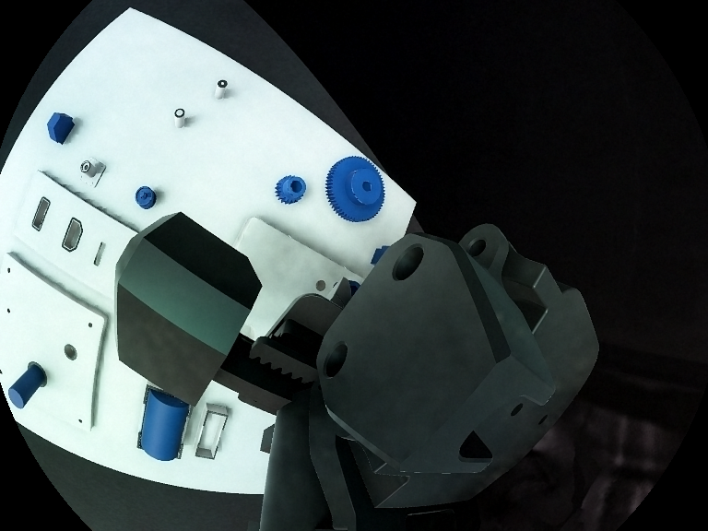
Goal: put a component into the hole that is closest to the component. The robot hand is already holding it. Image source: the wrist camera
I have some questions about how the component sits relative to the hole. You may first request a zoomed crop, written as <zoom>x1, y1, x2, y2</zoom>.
<zoom>270, 230, 370, 330</zoom>
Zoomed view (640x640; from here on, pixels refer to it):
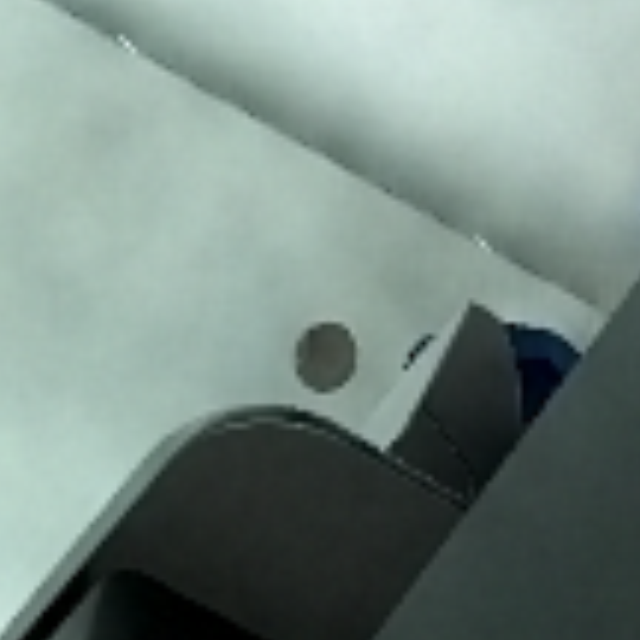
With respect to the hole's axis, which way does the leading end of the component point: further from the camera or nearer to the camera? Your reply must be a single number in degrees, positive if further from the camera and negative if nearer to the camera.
+13
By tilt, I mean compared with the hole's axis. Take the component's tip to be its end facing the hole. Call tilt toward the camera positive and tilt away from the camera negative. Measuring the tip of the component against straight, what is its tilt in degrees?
-13°
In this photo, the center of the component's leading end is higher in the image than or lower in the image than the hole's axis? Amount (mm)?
2.4 mm higher
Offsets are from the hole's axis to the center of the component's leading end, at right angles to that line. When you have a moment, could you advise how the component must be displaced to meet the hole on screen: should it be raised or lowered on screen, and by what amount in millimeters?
Lowered, 2.4 mm
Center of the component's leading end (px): [436, 369]
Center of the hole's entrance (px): [326, 357]
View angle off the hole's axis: 29°
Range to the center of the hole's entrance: 21.1 cm
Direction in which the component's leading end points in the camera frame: [-0.39, 0.00, 0.92]
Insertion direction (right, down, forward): [-0.58, -0.08, 0.81]
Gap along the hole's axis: 25.4 mm
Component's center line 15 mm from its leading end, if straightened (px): [510, 389]
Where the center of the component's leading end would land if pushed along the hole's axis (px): [331, 339]
